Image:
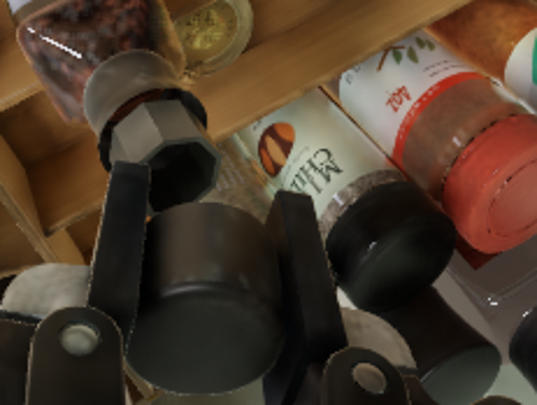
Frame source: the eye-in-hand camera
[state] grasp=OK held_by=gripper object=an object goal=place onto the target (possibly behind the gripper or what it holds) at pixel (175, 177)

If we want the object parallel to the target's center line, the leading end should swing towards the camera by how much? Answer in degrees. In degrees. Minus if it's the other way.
9
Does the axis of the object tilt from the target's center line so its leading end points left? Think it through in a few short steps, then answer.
Leading end at (203, 256)
10 mm back along its center line: (203, 302)
If it were straight, that would be at (225, 299)
The difference has a component of 21.4 px left
At about 5.99 px/mm, that's 21.4 / 5.99 = 3.6 mm
Its back end leans asin(3.6 / 10) = 21° that way, so its leading end points right
Answer: No
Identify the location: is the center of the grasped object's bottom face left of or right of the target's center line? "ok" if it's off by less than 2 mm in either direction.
Left
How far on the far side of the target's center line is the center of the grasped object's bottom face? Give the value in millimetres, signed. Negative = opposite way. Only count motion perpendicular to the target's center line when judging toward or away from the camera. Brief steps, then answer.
Leading end at (203, 256), target at (175, 177)
Gap along the axis ≈ 24.8 mm
Pushed straight on, it lands at (158, 171)
Its miss has a component of 14.1 px closer to the camera
Scale that way ≈ 3.37 px/mm
Offset = 14.1 / 3.37 = 4.2 mm
Answer: -4.2
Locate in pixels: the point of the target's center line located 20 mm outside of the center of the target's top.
(212, 243)
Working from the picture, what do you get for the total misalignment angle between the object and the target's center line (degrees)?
23°
